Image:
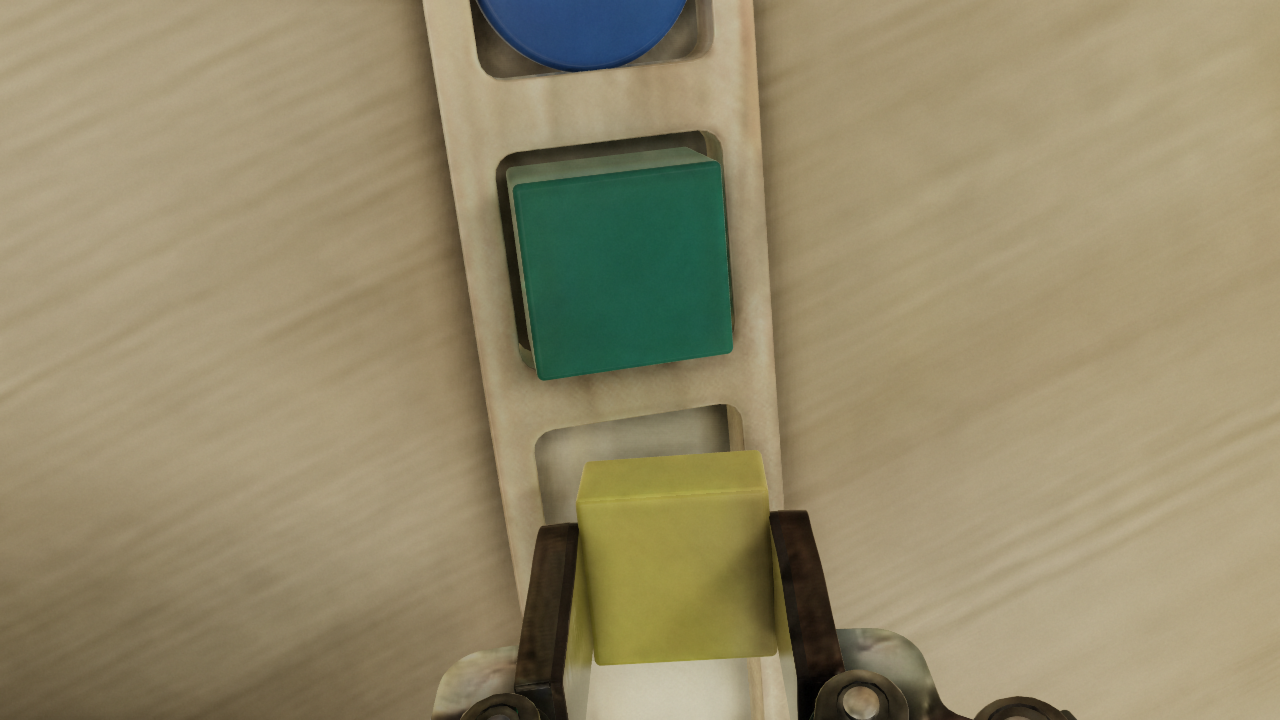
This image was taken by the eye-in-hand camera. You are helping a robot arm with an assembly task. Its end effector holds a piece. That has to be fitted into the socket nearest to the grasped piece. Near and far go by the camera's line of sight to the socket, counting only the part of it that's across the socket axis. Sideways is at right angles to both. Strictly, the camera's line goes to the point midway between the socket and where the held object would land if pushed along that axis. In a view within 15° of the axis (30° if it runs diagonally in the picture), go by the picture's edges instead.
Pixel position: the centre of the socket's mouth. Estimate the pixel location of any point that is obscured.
[648, 510]
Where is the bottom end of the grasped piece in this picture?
[678, 534]
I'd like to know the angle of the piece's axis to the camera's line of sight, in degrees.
27.8 degrees
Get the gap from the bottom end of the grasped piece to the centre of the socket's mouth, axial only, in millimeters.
10 mm
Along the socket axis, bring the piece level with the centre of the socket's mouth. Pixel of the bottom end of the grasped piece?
[667, 509]
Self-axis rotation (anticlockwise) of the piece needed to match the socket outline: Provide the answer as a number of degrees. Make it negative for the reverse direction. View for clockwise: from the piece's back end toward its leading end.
0.6
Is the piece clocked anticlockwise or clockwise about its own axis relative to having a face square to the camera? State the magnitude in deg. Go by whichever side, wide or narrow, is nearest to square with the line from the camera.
Anticlockwise, 4.8 degrees
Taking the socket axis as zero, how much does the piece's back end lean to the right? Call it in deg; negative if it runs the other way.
-11.4
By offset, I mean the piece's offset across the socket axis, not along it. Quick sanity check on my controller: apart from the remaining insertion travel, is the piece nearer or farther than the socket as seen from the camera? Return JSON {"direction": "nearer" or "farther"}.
{"direction": "farther"}
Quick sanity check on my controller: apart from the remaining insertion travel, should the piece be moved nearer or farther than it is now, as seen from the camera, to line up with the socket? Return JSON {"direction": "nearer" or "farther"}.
{"direction": "nearer"}
